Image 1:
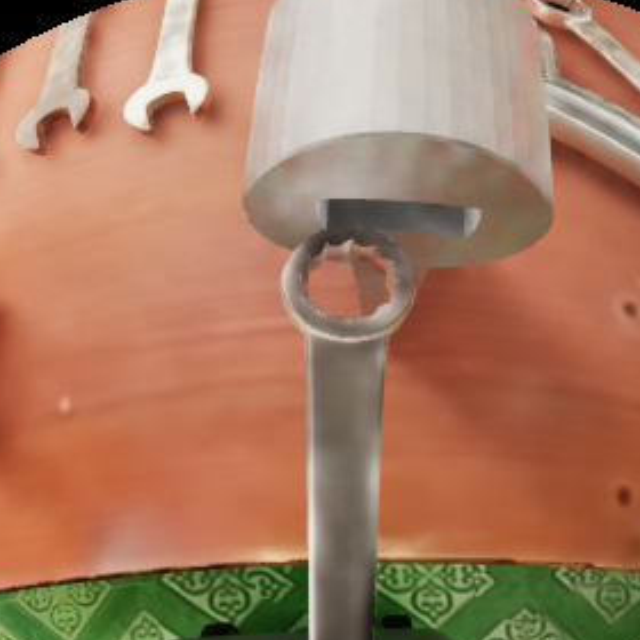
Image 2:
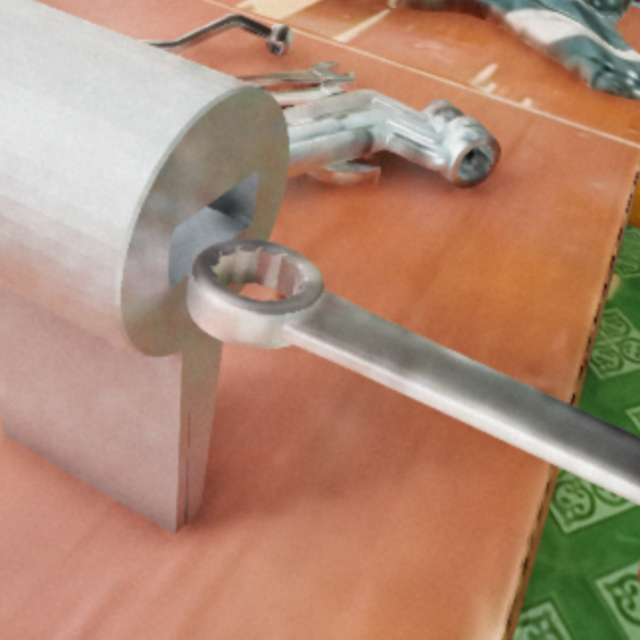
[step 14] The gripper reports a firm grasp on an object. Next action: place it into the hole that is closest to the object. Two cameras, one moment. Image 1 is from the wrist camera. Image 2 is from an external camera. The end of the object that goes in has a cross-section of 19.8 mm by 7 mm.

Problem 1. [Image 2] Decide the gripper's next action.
Turn the object 5° counterclockwise, as seen from its back end. Move the object 6.4 mm up in the image and 3.7 mm away from the camera. Then slide it straight in.
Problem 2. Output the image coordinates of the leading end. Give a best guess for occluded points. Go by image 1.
(349, 232)
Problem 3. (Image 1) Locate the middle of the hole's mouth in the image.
(397, 216)
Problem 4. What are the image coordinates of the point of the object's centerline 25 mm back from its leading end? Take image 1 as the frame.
(345, 376)
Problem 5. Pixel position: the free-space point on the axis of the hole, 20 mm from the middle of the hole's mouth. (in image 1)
(394, 329)
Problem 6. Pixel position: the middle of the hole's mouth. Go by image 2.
(216, 226)
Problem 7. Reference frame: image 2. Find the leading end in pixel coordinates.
(200, 265)
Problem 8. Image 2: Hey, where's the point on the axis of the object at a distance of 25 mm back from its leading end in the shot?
(346, 333)
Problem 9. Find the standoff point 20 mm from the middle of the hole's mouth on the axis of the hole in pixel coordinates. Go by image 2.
(327, 276)
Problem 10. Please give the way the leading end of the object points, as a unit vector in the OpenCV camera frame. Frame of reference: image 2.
[-0.89, -0.38, 0.25]
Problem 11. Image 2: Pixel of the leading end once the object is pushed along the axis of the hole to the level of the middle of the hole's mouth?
(188, 259)
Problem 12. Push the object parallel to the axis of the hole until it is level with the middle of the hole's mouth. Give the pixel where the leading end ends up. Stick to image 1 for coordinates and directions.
(350, 221)
